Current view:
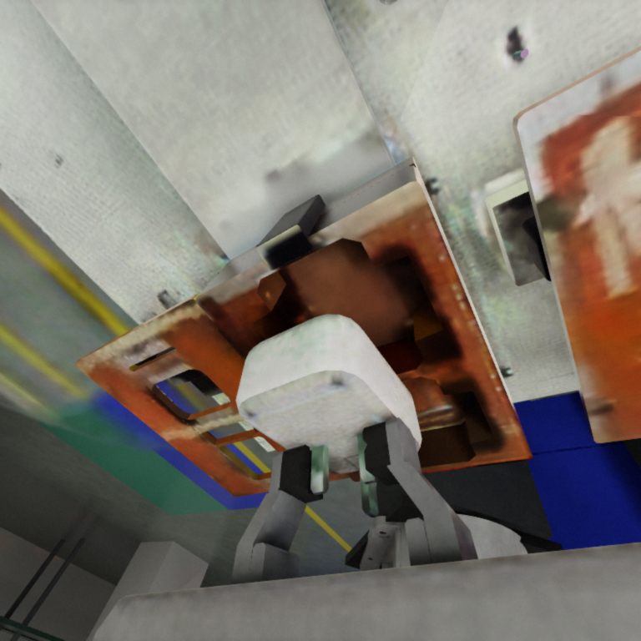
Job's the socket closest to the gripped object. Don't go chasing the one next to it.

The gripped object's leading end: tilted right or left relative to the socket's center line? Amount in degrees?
10.6° left
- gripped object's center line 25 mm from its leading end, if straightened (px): (325, 418)
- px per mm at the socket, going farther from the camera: 1.5
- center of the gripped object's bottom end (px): (334, 376)
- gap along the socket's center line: 27 mm
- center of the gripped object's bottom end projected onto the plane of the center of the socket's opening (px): (341, 340)
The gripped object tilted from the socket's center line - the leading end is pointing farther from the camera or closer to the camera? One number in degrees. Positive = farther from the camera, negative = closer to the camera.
-5.6
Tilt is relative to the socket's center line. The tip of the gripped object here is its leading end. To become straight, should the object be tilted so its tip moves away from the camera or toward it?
It should be tilted so its tip moves away from the camera.
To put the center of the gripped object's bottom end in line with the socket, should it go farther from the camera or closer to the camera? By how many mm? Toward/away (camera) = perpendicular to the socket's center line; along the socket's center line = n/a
10 mm closer
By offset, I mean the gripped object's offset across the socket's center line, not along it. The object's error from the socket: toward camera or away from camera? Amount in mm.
Away from camera, 10 mm.
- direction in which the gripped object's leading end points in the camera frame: [0.01, -0.68, 0.73]
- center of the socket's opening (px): (342, 326)
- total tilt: 12.0°
